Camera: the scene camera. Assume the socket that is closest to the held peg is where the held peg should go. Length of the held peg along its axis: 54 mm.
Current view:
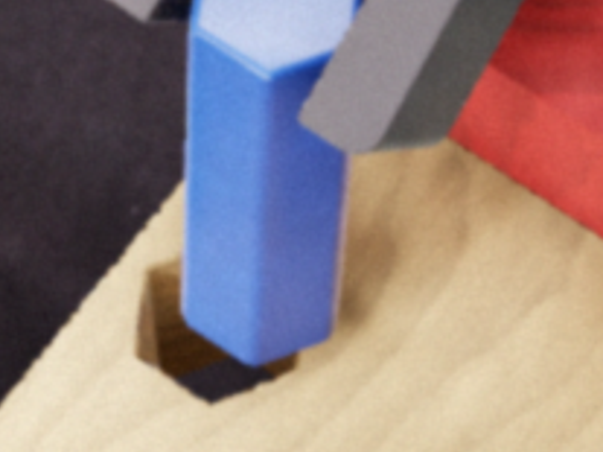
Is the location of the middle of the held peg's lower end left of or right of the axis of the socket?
Right

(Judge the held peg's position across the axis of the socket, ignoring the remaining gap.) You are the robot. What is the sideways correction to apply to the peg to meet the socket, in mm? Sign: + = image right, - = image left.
-4.3 mm

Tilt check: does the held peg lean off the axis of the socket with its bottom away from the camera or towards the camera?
Towards

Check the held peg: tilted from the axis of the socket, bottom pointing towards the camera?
Yes

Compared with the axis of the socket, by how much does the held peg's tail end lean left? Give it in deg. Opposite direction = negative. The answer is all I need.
-3.2

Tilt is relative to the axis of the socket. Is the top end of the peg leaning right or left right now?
Right

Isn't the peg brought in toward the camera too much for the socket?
No

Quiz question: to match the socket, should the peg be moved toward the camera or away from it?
Toward it

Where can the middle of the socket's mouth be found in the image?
(219, 318)

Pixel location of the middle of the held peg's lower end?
(262, 294)

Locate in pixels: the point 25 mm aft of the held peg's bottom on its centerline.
(269, 164)

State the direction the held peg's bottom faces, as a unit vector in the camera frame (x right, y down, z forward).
[-0.02, 0.52, 0.86]

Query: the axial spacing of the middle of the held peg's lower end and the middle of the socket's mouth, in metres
0.0022

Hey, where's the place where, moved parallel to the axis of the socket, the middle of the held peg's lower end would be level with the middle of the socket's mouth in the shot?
(262, 303)

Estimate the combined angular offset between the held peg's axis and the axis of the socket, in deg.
6.4
